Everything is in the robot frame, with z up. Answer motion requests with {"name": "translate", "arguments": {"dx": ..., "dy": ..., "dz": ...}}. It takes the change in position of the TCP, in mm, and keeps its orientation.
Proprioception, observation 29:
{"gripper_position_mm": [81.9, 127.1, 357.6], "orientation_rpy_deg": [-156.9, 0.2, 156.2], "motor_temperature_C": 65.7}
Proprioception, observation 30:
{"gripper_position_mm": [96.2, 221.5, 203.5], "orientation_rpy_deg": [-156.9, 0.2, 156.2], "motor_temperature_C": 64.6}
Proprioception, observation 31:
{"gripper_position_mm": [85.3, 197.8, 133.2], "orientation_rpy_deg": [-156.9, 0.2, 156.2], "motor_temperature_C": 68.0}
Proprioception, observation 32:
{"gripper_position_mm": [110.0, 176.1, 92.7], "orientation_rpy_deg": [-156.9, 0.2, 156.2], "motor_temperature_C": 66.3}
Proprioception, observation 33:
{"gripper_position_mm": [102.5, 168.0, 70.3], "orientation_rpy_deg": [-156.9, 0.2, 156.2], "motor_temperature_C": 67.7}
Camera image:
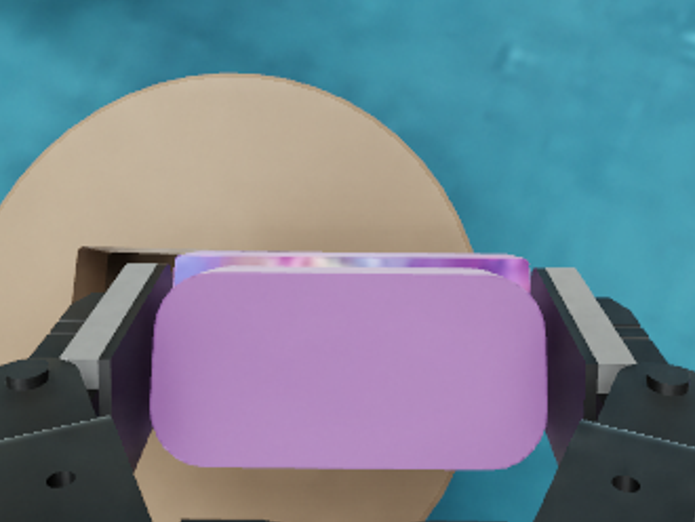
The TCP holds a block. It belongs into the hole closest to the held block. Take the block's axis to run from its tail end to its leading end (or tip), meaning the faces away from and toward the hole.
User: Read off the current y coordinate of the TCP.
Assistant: 168.0
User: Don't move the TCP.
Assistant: {"name": "translate", "arguments": {"dx": 0.0, "dy": 0.0, "dz": 0.0}}
